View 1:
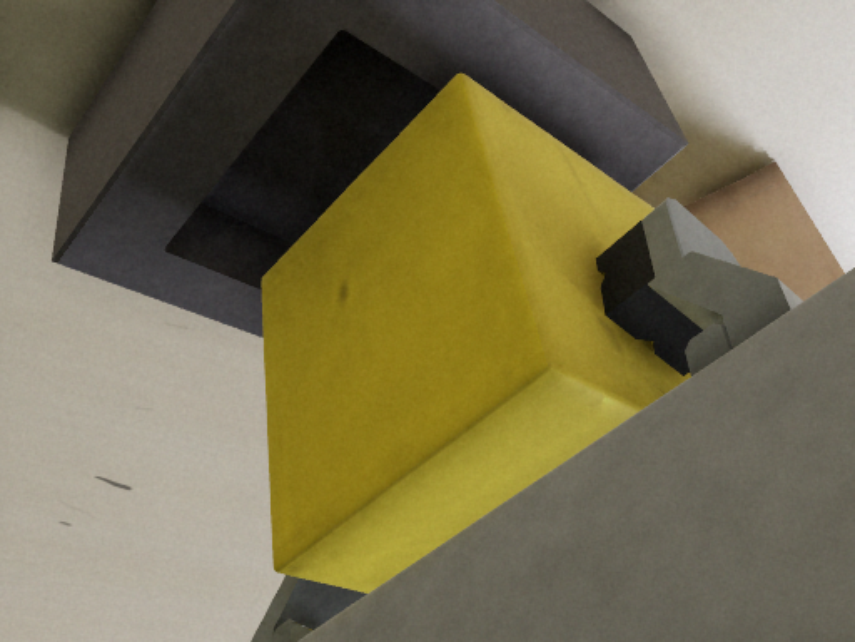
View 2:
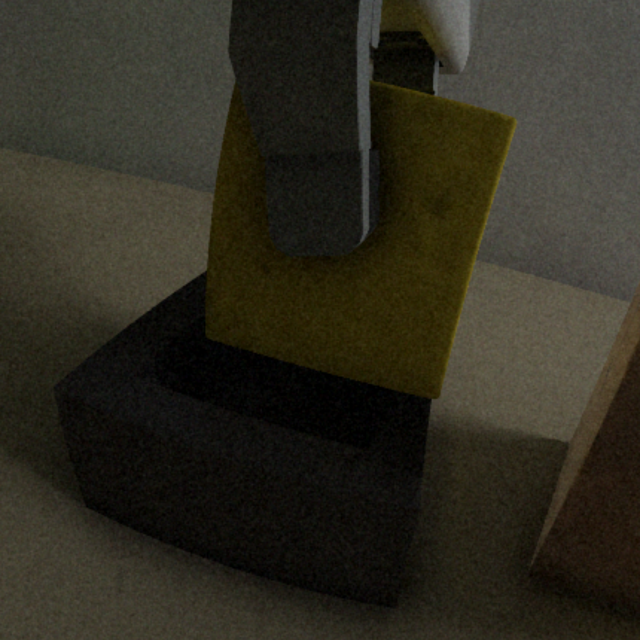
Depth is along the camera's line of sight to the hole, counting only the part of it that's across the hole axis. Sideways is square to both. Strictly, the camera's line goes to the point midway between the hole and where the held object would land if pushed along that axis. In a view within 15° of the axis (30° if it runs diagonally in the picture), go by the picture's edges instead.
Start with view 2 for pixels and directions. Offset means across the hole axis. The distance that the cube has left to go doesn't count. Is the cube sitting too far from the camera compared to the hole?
Yes
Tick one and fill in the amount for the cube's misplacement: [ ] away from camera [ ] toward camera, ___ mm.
Away from camera, 5.5 mm
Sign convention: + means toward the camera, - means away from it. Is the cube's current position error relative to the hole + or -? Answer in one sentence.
The error is -.
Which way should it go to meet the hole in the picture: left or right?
Left
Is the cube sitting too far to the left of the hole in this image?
No
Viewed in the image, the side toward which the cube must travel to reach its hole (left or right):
Left
